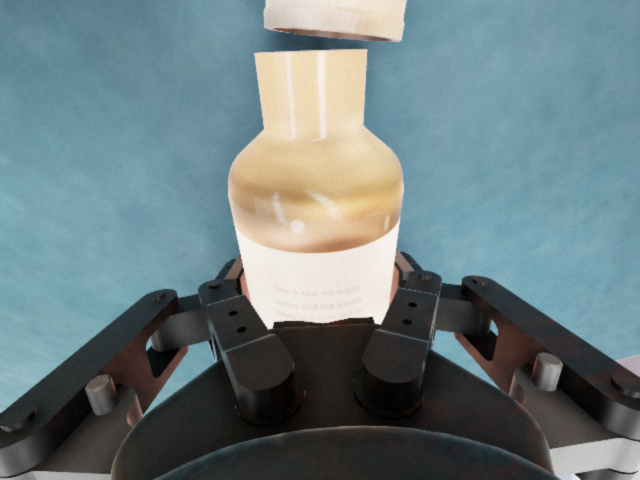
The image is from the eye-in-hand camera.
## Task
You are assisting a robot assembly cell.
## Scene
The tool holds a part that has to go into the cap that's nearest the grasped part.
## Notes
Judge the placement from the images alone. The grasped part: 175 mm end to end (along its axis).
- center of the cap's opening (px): (332, 35)
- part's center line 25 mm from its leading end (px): (314, 135)
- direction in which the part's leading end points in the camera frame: [-0.03, -0.83, -0.56]
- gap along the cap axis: 4.6 mm
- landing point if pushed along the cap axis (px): (311, 32)
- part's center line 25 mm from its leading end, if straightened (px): (306, 135)

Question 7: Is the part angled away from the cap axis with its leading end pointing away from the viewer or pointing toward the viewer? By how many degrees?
toward, 0.7°

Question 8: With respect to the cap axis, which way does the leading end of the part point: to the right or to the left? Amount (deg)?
left, 6.2°

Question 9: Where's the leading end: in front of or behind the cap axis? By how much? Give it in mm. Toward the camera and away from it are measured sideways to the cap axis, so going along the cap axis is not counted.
Can't tell exactly from this view: somewhere between 11.0 mm in front and 11.0 mm behind. I'd look again from closer, or from another side.
